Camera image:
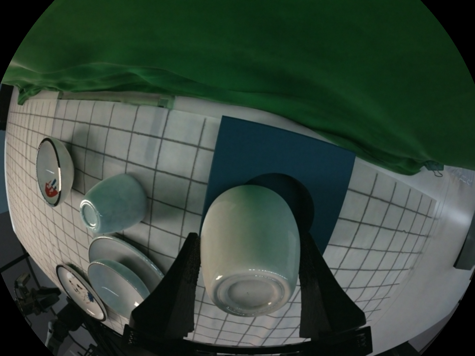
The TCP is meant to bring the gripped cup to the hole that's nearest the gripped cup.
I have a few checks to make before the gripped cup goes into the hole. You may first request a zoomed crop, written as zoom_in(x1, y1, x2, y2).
zoom_in(150, 146, 360, 356)
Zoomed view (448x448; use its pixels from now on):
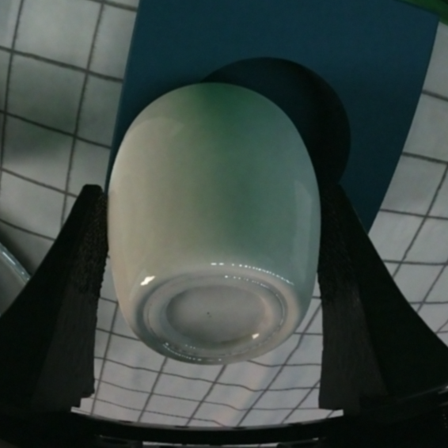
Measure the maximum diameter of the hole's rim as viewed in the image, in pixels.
186
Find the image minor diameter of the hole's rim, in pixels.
170
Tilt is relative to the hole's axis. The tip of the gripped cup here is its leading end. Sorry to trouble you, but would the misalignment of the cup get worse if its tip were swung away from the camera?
No
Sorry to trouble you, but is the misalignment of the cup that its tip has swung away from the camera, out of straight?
No
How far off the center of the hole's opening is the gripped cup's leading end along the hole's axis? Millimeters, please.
2.9 mm
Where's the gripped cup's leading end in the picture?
[210, 172]
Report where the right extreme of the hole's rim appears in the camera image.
[350, 131]
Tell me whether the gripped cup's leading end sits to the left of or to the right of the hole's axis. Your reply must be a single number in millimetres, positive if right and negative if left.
-21.4
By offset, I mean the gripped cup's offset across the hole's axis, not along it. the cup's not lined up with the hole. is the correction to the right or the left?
to the right
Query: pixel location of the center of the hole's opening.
[261, 152]
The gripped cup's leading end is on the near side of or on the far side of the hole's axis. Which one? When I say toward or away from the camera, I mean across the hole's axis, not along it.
far side
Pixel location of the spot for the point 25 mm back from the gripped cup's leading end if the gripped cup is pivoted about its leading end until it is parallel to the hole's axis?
[211, 203]
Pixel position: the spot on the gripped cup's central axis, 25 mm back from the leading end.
[212, 207]
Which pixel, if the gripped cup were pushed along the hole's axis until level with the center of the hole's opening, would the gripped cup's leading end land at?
[210, 169]
